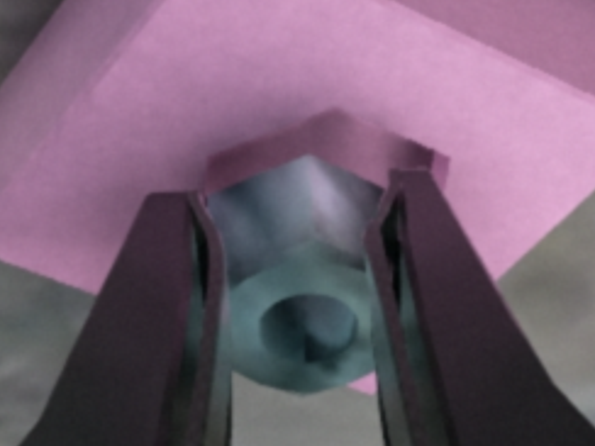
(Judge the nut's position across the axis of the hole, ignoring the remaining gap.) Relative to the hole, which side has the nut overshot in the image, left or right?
Left
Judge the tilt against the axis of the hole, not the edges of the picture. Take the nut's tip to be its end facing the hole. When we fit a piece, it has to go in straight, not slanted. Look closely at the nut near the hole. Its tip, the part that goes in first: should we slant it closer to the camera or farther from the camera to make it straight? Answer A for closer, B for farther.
A
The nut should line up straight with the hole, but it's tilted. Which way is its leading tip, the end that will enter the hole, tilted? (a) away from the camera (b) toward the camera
a
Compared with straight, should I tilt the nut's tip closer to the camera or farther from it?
Closer to the camera.
